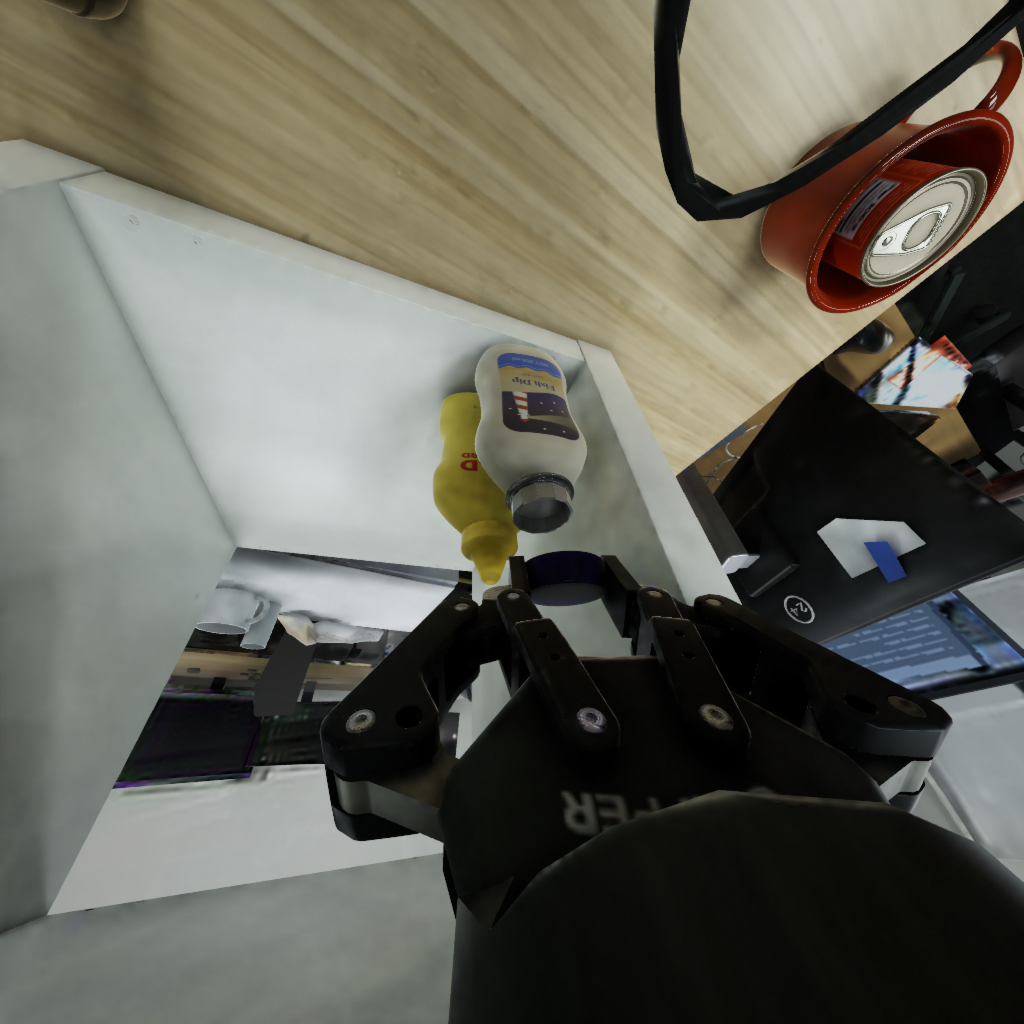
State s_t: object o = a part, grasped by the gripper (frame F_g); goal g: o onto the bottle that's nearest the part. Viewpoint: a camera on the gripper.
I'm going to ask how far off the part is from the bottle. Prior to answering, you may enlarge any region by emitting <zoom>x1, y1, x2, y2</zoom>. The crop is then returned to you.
<zoom>440, 440, 620, 620</zoom>
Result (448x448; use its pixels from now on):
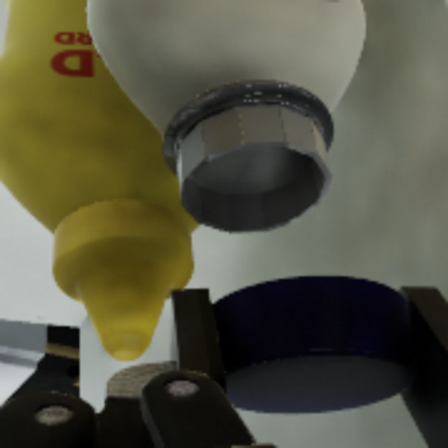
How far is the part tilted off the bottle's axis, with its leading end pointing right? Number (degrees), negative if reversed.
4
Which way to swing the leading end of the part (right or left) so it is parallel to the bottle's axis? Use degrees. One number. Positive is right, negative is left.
-4
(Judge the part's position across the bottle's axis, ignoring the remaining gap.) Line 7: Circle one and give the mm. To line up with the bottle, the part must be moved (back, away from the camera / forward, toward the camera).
Back, away from the camera, 3 mm
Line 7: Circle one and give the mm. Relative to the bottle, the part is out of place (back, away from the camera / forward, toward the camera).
Forward, toward the camera, 3 mm
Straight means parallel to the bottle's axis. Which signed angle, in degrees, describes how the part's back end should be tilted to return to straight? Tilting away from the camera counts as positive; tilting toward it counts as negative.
-7°
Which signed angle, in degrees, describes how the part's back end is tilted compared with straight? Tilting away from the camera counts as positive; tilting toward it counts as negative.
+7°
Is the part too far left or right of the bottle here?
right
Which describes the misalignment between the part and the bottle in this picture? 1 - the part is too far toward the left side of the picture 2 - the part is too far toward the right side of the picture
2
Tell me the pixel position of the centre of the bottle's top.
(255, 191)
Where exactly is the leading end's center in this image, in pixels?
(303, 316)
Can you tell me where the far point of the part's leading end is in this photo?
(308, 349)
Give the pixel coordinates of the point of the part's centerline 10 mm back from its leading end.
(308, 365)
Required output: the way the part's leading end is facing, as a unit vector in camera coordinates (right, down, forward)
[-0.02, -0.86, 0.51]
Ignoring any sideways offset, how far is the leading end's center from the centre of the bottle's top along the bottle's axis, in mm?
34 mm
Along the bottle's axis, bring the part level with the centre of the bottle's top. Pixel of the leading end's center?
(278, 180)
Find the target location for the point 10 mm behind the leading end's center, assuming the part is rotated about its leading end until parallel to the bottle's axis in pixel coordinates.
(312, 363)
